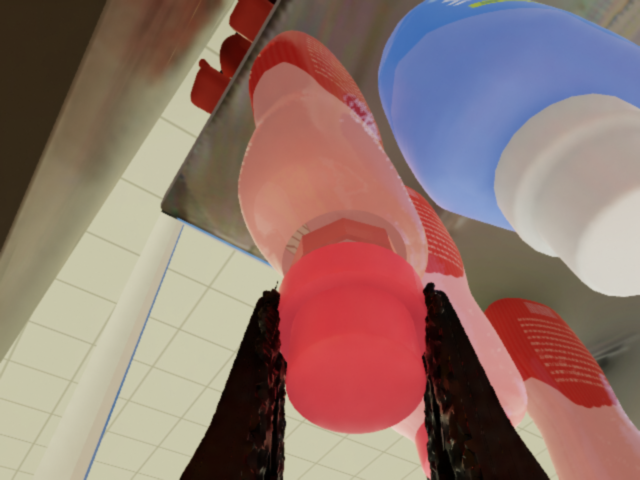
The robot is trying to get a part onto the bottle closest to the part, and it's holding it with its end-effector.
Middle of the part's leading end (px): [350, 306]
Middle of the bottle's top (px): [348, 283]
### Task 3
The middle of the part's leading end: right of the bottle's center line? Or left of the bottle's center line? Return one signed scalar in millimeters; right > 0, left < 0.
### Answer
-0.3
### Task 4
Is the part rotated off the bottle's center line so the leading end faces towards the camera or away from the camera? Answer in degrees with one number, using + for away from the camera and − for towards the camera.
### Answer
5.5
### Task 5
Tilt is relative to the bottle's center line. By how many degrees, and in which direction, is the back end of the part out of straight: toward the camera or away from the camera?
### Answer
5.5°, toward the camera
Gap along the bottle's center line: 8.9 mm
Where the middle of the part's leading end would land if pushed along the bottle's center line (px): [346, 283]
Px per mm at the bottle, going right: 3.8
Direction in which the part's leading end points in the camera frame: [0.02, -0.48, 0.88]
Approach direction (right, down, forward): [-0.07, -0.55, 0.83]
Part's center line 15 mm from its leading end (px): [353, 348]
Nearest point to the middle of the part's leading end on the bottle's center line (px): [352, 305]
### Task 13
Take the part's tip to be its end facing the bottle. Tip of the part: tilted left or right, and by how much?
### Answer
Right by 4.1°
